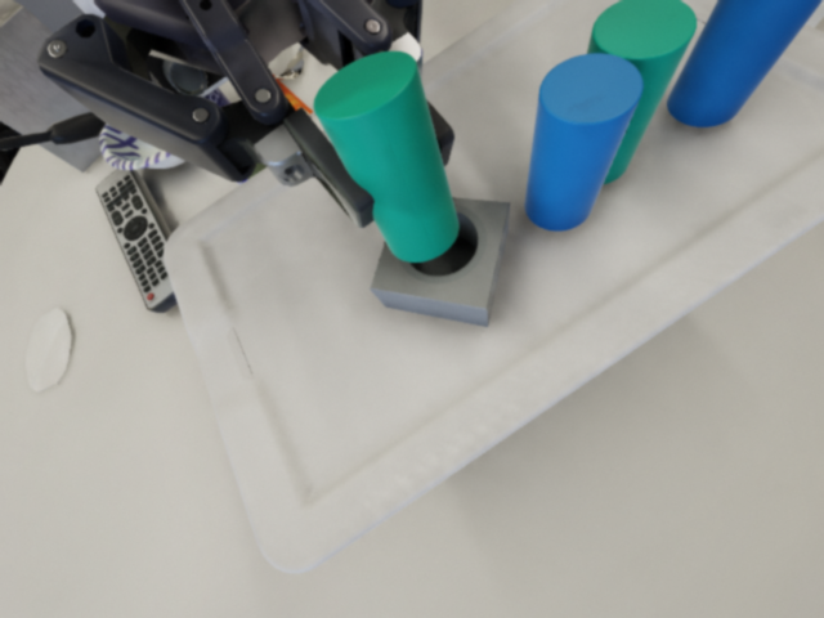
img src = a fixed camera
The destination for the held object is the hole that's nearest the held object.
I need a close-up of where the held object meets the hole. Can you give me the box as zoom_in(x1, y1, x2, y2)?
zoom_in(250, 40, 580, 370)
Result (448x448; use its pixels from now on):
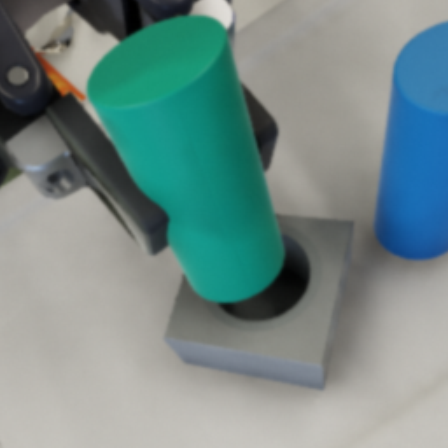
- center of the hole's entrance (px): (258, 274)
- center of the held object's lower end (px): (235, 263)
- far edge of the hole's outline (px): (245, 234)
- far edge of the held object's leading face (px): (225, 230)
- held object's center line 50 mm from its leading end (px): (171, 102)
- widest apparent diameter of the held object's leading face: 100 px
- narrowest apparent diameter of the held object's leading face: 72 px
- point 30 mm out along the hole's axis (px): (241, 213)
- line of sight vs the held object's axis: 44.9°
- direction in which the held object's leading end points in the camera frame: [0.29, 0.49, 0.82]
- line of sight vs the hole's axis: 30.5°
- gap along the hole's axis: 6.0 mm
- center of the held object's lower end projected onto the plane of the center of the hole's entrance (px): (239, 273)

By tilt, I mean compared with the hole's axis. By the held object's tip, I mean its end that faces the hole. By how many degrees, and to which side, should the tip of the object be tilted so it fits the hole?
1.8° to the left

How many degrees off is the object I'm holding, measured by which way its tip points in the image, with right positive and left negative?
1.8°

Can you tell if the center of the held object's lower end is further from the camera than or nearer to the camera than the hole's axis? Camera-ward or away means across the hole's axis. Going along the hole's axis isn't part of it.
further

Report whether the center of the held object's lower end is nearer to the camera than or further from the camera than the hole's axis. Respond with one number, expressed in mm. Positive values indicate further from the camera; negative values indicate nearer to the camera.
2.7

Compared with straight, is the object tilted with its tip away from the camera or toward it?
It's tilted with its tip toward the camera.
